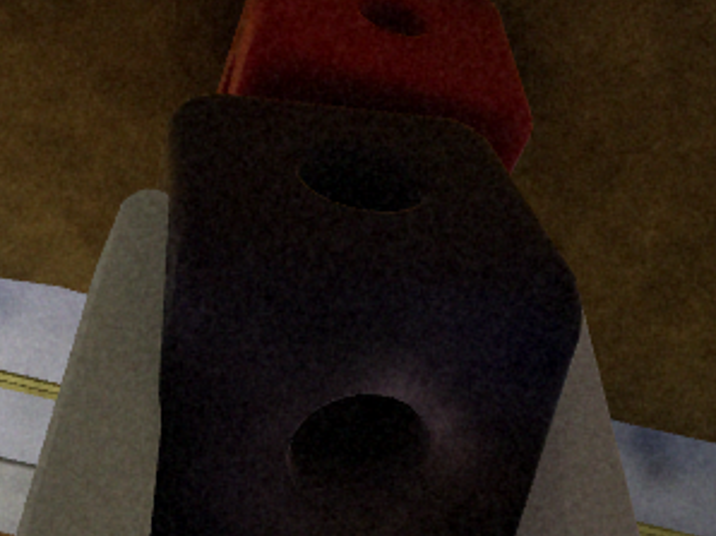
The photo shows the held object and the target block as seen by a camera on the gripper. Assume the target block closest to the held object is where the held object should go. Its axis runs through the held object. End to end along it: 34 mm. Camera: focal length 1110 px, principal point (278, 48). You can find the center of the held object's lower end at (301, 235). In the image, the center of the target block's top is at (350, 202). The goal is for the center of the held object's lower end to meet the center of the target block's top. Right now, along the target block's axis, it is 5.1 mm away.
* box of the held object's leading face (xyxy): [132, 82, 479, 367]
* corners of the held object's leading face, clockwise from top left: (173, 82), (479, 116), (412, 367), (132, 348)
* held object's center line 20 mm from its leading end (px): (331, 347)
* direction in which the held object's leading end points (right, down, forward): [-0.12, -0.38, 0.92]
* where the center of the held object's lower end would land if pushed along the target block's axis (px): (302, 207)
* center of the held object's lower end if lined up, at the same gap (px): (351, 230)

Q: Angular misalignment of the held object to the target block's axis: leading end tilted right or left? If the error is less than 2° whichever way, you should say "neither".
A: left

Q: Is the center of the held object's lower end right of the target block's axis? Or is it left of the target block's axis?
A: left

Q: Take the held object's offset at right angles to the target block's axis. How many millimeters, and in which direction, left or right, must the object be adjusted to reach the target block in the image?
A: 5.5 mm, right

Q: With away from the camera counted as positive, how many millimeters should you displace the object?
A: -0.8 mm

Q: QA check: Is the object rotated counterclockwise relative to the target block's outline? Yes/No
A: Yes

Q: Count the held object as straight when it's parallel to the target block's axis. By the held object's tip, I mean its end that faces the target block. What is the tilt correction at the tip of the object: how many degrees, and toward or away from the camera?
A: 6° toward the camera

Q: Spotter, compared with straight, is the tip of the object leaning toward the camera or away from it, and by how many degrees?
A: Away from the camera, 6°

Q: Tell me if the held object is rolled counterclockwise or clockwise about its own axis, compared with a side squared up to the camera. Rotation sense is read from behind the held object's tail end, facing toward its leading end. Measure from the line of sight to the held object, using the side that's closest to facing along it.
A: clockwise

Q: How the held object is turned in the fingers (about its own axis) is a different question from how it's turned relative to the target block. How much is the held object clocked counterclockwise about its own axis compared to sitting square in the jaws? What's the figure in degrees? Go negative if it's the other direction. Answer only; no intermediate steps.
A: 5
